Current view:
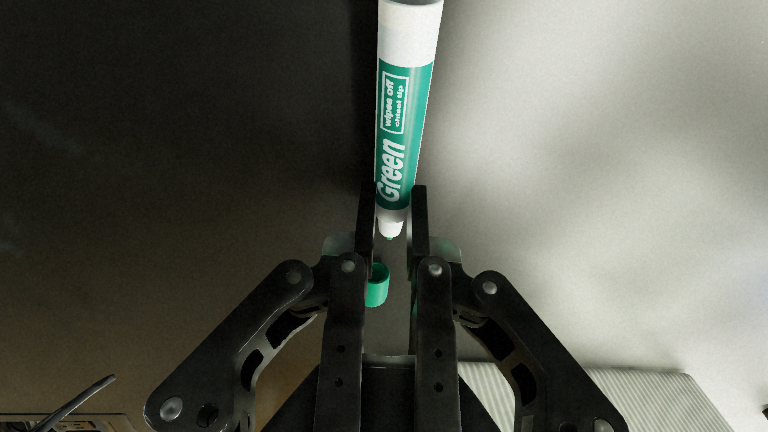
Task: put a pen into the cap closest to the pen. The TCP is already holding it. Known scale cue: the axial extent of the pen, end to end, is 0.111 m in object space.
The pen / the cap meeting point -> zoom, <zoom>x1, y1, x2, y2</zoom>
<zoom>310, 150, 470, 310</zoom>
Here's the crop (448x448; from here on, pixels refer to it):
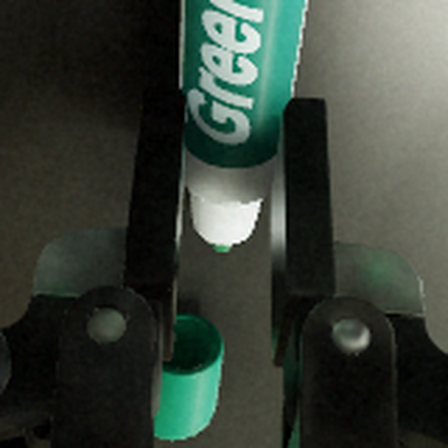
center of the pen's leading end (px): (221, 246)
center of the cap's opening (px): (183, 342)
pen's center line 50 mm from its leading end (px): (240, 36)
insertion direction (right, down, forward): [-0.06, 0.71, 0.70]
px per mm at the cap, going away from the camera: 4.0
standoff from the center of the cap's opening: 26.7 mm
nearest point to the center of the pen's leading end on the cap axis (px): (189, 255)
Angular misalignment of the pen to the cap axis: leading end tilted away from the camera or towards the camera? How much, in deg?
away, 4°
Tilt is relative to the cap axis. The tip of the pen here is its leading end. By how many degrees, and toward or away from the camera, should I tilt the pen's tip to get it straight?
4 degrees, toward the camera.
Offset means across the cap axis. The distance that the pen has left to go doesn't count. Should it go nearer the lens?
Yes
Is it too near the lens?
No
